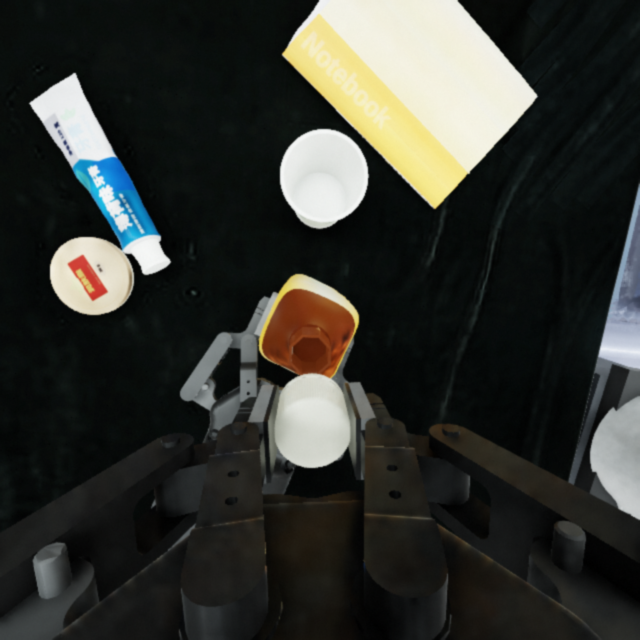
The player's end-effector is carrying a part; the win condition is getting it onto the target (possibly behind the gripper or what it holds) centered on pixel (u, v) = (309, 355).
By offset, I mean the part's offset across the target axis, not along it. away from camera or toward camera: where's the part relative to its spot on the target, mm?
away from camera, 13.8 mm

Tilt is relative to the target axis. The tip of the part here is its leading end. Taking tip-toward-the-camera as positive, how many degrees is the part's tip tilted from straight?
2 degrees

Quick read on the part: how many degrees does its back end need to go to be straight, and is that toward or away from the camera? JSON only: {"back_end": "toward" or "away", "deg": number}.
{"back_end": "toward", "deg": 2}

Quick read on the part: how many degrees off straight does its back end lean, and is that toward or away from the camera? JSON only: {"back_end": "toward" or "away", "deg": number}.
{"back_end": "away", "deg": 2}
